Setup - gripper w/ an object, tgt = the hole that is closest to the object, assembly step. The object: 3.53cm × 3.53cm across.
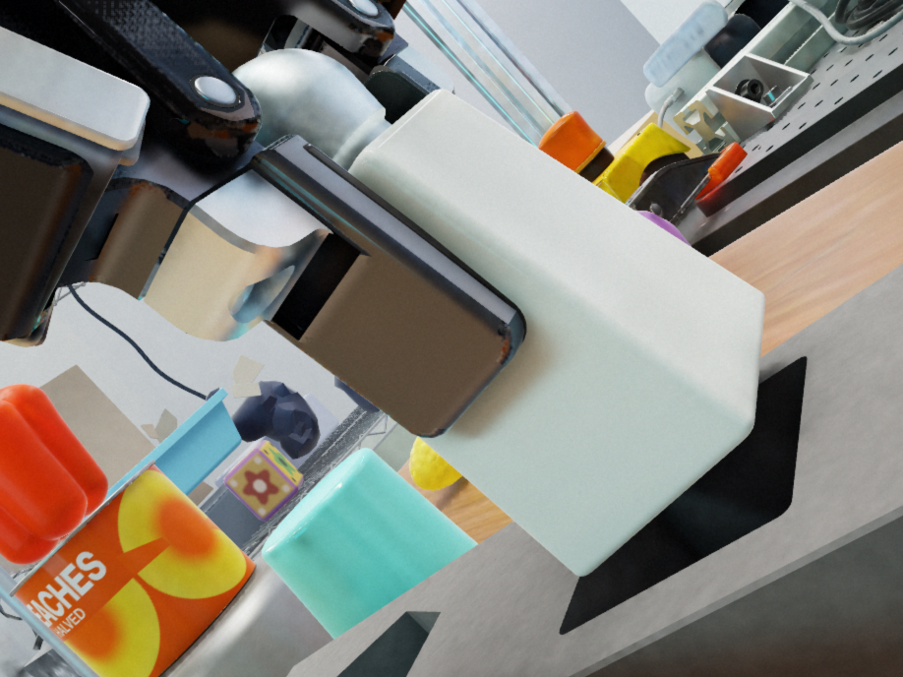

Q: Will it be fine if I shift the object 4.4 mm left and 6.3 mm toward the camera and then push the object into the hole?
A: No. Swing the object's back end 10° right, pivoting on its bottom. Then make that move, and slide it straight in.
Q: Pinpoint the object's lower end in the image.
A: (679, 434)
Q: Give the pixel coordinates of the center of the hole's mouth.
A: (687, 489)
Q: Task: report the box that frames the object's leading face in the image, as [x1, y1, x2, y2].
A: [581, 294, 770, 585]
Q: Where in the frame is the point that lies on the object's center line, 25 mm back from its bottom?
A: (537, 327)
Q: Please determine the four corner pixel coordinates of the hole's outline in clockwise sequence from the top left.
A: (618, 474), (807, 352), (791, 510), (556, 638)
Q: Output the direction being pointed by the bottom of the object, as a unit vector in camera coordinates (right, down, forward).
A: [0.80, 0.60, 0.06]
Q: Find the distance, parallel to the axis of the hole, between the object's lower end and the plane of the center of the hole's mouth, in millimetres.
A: 4.3 mm
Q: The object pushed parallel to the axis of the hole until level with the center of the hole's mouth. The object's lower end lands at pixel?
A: (699, 455)
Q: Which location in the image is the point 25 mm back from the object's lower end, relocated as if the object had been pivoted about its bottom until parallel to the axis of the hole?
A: (558, 305)
